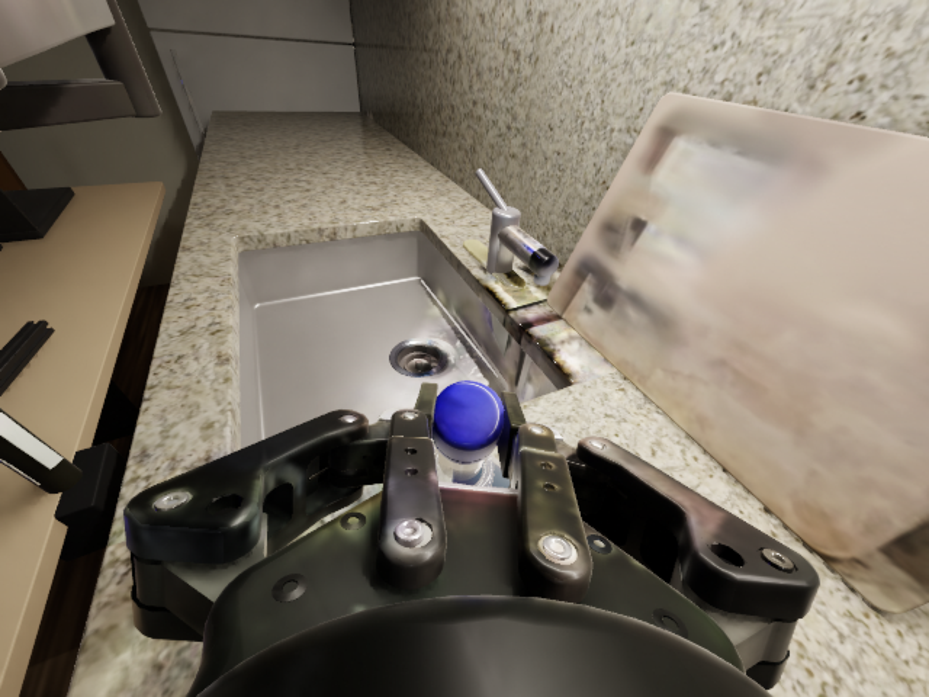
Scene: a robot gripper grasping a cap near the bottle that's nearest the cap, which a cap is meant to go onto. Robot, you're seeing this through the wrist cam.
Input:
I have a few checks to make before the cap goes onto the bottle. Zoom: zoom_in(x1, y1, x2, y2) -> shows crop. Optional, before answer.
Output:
zoom_in(380, 340, 530, 490)
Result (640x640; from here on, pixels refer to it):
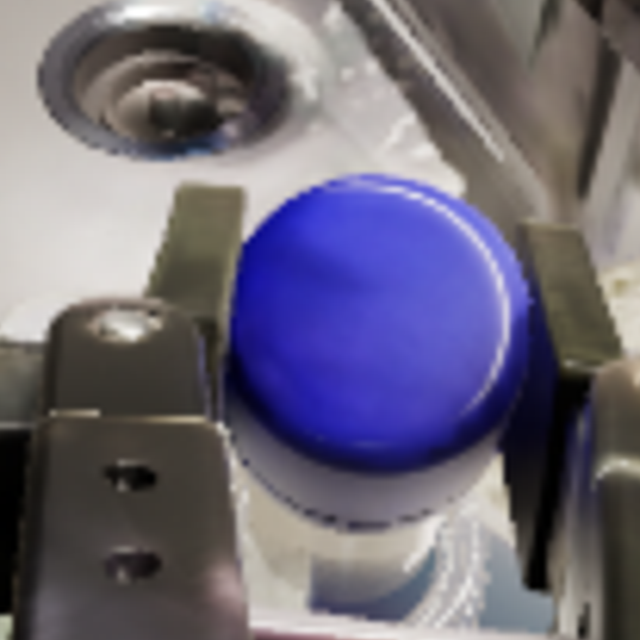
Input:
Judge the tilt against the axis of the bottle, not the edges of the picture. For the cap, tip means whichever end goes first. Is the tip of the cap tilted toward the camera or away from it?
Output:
away
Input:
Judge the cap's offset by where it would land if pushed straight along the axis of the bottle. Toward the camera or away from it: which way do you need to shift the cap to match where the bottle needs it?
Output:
Toward
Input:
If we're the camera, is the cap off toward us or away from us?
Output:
away from us
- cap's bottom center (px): [364, 388]
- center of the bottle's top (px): [352, 433]
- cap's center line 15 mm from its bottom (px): [373, 338]
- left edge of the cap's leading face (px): [221, 369]
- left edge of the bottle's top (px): [236, 419]
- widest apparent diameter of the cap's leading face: 290 px
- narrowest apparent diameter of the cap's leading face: 279 px
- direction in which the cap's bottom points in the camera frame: [-0.06, 0.52, 0.85]
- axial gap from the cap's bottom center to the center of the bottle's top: 6.0 mm
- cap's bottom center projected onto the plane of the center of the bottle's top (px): [360, 421]
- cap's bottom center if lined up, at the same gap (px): [356, 401]
